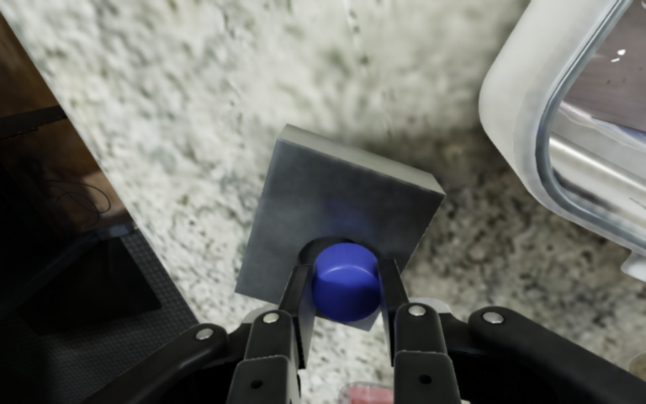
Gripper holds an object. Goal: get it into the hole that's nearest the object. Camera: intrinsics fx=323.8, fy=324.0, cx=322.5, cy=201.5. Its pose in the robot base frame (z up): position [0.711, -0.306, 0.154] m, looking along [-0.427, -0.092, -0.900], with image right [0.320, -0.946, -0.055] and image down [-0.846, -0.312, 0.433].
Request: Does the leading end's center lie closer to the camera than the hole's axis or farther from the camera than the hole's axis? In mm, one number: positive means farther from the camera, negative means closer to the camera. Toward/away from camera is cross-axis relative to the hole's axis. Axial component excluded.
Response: -3.0
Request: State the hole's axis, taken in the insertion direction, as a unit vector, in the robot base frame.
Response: [0.00, 0.00, -1.00]
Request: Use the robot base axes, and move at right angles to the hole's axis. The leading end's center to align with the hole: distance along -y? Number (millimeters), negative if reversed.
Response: -5.2
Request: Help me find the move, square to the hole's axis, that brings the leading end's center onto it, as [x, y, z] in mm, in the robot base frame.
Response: [-5.0, 5.2, 0.0]
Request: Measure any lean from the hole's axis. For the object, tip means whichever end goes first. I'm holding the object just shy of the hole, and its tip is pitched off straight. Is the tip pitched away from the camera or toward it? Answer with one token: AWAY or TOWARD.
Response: AWAY
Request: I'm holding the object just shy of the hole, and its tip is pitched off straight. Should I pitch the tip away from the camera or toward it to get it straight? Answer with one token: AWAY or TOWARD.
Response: TOWARD
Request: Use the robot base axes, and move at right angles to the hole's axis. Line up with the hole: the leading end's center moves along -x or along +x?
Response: -x
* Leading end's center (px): (346, 272)
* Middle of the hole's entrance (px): (332, 267)
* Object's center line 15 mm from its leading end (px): (346, 293)
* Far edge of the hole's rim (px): (332, 295)
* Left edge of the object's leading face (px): (312, 270)
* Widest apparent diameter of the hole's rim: 73 px
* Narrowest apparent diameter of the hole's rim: 60 px
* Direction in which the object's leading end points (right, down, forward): [0.06, -0.40, 0.92]
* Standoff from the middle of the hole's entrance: 7.3 mm
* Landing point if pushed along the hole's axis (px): (346, 262)
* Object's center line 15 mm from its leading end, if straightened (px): (346, 294)
